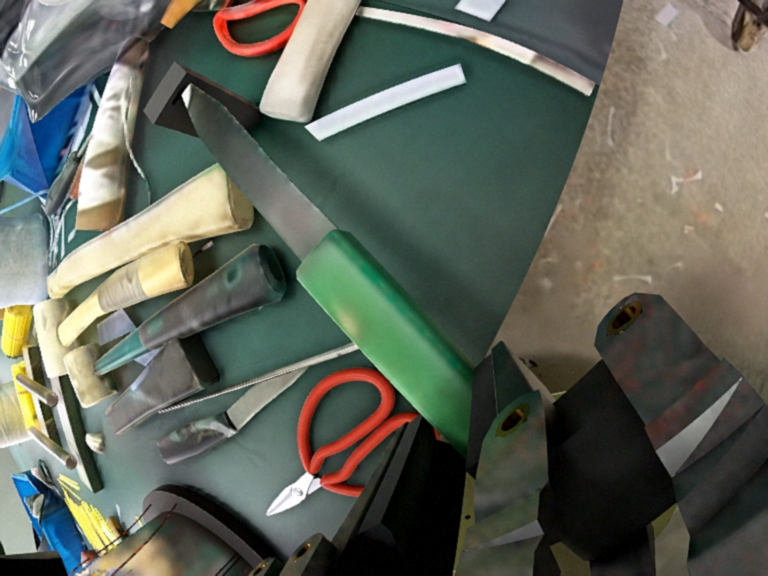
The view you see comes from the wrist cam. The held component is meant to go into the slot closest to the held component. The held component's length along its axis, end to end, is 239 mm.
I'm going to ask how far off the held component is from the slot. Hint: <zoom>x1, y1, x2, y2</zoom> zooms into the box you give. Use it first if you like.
<zoom>140, 60, 240, 160</zoom>
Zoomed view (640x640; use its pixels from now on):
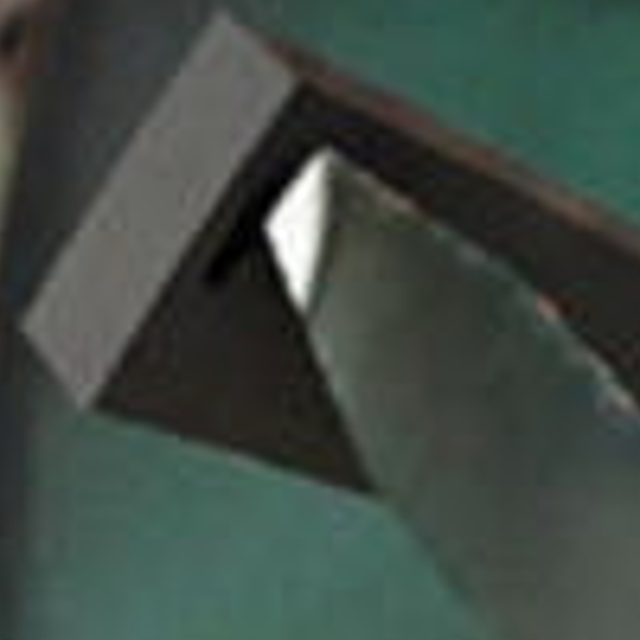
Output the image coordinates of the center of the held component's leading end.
(299, 190)
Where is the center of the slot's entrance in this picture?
(250, 225)
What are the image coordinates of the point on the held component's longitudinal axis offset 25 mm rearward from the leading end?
(417, 319)
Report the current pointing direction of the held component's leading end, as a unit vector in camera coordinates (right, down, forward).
[-0.68, -0.71, 0.18]
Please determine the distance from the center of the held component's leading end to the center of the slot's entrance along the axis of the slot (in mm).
2.7
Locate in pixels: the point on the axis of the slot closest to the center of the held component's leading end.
(262, 239)
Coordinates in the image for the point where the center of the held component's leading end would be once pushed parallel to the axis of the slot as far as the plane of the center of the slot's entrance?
(286, 177)
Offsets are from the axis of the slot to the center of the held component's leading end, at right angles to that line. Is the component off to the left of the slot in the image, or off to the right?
It's off to the right.
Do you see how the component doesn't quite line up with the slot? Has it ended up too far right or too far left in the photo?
It's ended up too far right.
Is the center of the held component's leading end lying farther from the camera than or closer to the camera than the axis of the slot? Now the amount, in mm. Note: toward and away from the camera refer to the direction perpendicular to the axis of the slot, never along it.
1.1 mm closer
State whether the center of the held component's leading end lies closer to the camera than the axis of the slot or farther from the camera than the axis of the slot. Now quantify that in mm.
1.1 mm closer
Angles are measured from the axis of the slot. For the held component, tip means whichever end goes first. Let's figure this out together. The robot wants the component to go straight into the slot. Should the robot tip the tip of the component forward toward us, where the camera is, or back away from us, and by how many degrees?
Forward toward us, 2.9 degrees.
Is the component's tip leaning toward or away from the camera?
It's leaning away from the camera.
